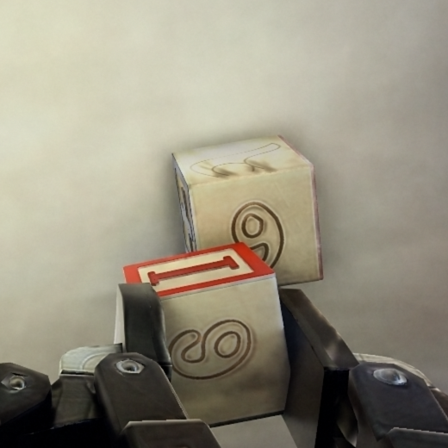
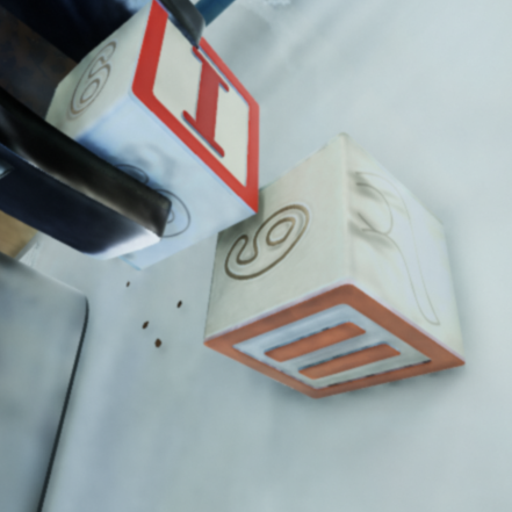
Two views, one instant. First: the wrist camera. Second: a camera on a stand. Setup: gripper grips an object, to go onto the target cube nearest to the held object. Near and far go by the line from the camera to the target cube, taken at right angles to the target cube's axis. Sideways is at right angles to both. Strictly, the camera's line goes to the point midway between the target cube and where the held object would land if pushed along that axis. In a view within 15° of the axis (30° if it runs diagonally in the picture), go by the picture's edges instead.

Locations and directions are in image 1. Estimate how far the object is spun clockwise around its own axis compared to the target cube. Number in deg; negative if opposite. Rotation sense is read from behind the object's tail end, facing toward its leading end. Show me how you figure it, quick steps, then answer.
Across its leading end, its midline runs from [133, 323] to [253, 301]
Matched to the target cube, that would run from [133, 322] to [253, 303]
So it's rolled about 2° anticlockwise
=> -2
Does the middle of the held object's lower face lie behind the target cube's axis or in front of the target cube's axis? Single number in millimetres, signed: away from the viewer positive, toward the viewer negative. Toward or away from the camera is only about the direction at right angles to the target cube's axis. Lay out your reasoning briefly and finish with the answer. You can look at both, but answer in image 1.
Image 1: leading end at [192, 313], target cube at [256, 234]
Image 2: leading end at [198, 190], target cube at [269, 241]
Let g be the gap along the axis, d the offset away from image 1's camera, and s the offset to the right in image 1
s ≈ -22.3 mm
In image 1 it looks 7.8 mm out along the axis: 0.42 g + 0.9 d + 0.13 s = 7.8
In image 2 it looks 17.9 mm out along the axis: 0.84 g + 0.21 d - 0.5 s = 17.9
Solving: g = 5.7 mm, d = 9.2 mm
=> 9.2
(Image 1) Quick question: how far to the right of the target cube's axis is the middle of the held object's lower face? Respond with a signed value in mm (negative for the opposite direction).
-22.3
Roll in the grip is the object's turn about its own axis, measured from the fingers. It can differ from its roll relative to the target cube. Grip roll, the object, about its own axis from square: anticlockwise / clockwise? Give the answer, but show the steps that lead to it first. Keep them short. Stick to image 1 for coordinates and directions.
Across its leading end, its midline runs from [133, 323] to [253, 301]
Square in the fingers, that would run from [132, 311] to [253, 315]
So it's rolled about 13° anticlockwise
=> anticlockwise
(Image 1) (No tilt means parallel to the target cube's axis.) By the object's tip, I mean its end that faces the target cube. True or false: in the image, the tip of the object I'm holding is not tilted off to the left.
False
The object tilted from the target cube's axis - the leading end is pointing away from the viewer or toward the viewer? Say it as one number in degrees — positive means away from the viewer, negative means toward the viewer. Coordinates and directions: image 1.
7
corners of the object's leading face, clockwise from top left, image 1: [121, 264], [242, 241], [263, 361], [144, 382]
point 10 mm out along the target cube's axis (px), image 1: [267, 249]
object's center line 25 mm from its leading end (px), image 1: [213, 350]
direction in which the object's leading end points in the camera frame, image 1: [0.04, -0.16, 0.99]
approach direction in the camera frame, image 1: [0.04, -0.31, 0.95]
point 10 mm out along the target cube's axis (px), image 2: [226, 210]
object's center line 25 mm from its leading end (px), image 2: [104, 108]
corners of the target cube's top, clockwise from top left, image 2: [218, 215], [344, 128], [350, 282], [199, 345]
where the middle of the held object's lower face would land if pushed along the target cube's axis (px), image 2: [218, 204]
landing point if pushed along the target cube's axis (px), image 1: [189, 302]
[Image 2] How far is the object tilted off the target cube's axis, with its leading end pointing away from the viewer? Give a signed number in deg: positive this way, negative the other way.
7
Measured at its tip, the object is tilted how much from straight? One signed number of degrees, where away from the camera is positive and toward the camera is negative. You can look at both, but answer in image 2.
+7°
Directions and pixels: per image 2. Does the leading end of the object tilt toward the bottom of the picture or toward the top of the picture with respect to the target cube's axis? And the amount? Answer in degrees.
down, 5 deg
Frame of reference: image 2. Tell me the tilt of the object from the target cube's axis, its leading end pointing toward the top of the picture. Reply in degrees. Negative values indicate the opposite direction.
-5
